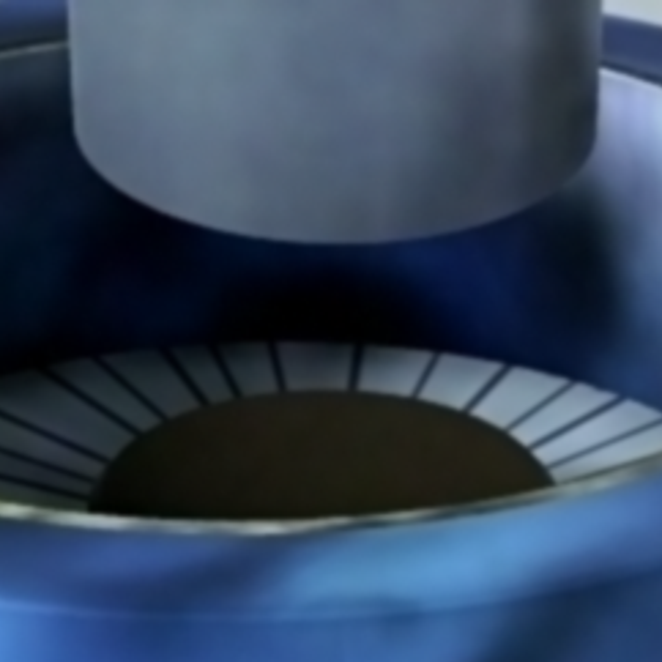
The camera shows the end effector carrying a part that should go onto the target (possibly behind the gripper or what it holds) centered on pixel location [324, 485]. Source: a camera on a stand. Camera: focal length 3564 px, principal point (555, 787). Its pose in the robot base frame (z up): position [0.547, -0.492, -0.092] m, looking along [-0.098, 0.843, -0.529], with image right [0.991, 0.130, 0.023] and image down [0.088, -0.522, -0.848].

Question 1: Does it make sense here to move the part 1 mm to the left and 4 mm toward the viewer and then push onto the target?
Not yet. Tilt the part's top 5.3° away from the viewer, pivoting on its leading end. Then make that move, and slide it straight on.
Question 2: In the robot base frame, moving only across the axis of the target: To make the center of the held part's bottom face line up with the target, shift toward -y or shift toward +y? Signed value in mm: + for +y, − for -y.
-4
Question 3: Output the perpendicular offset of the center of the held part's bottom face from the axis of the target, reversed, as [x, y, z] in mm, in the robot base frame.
[-0.2, -4.2, 0.0]
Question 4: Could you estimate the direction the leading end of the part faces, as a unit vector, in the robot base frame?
[-0.02, 0.09, -1.00]
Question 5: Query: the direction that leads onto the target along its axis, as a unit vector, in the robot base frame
[0.00, 0.00, -1.00]
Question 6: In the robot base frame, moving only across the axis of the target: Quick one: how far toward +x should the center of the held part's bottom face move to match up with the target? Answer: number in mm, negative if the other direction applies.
0
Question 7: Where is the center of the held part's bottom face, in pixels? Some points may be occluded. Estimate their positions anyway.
(336, 117)
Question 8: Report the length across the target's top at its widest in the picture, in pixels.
478
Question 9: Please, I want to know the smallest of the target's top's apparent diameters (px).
218
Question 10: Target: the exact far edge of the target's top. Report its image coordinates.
(324, 382)
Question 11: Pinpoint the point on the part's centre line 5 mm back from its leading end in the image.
(336, 40)
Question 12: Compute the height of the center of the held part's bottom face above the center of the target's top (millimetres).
23
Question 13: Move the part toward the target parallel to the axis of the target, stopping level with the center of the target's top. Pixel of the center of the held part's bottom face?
(339, 456)
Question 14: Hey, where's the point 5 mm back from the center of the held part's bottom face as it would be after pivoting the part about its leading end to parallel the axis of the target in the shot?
(335, 37)
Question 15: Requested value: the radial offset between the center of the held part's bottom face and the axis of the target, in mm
4
